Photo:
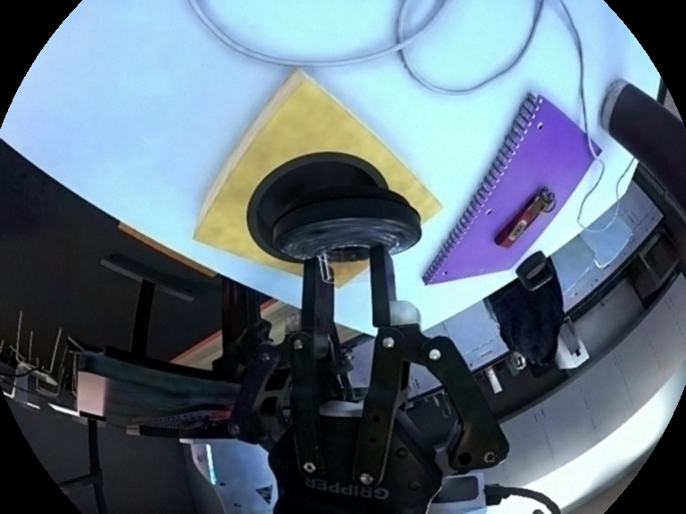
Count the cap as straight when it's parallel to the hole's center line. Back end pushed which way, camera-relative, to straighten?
Toward the camera.

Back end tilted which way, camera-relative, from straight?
Away from the camera.

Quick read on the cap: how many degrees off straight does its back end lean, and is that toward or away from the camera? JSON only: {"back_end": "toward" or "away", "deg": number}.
{"back_end": "away", "deg": 21}

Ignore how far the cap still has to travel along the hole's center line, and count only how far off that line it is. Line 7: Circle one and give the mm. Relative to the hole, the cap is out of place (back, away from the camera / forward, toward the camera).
Forward, toward the camera, 9 mm

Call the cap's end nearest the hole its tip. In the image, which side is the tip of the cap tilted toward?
Right

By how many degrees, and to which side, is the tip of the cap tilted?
14° to the right

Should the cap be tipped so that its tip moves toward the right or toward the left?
Its tip should move toward the left.

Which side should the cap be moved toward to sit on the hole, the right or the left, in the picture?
left

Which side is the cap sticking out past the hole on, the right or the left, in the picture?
right

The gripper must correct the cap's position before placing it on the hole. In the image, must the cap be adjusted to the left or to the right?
To the left
